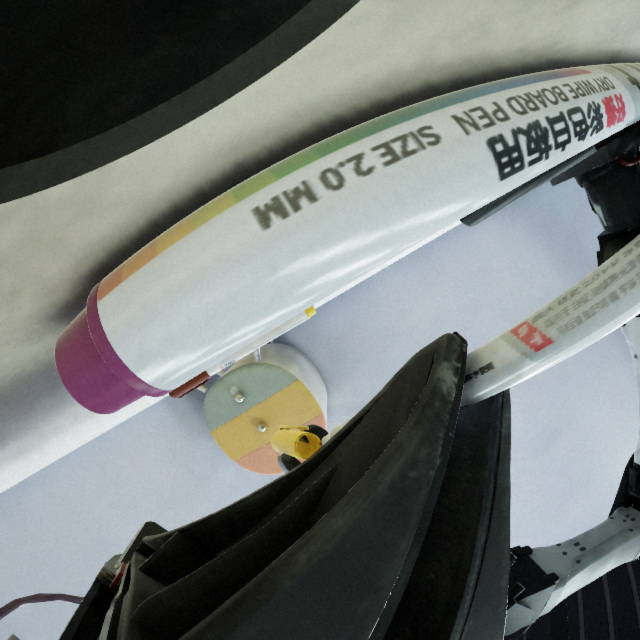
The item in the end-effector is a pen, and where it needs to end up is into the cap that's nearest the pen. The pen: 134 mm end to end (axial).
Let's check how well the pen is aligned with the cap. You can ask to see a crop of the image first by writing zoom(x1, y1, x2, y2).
zoom(260, 400, 360, 500)
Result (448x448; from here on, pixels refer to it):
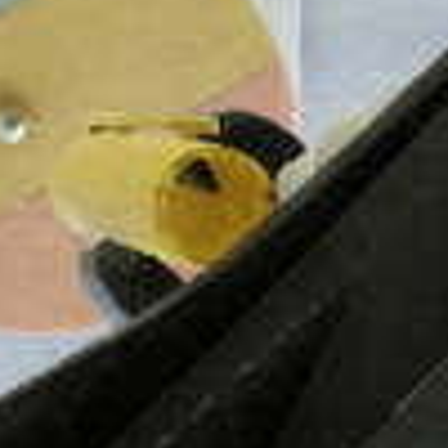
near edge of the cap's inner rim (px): (163, 198)
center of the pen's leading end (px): (271, 198)
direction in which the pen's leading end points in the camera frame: [-0.49, 0.49, 0.72]
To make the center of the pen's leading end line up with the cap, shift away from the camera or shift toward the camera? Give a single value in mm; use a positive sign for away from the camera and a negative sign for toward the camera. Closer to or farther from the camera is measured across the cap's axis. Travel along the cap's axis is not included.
-2.3
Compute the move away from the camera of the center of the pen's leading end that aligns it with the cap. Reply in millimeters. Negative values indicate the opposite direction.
-2.3
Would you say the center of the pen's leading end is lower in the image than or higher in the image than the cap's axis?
higher
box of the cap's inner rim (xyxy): [163, 154, 267, 261]
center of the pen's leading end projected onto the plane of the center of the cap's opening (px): (244, 194)
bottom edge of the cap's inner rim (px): (206, 261)
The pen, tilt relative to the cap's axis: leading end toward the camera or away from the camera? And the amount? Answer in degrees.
Can't tell exactly from this view: probably between 20° toward and 36° away. A closer look or another angle would help.
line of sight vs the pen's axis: 32°
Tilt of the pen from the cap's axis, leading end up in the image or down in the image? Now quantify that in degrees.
Unclear from this view: somewhere between 15° up and 41° down. A closer look or another angle would help.
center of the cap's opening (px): (216, 207)
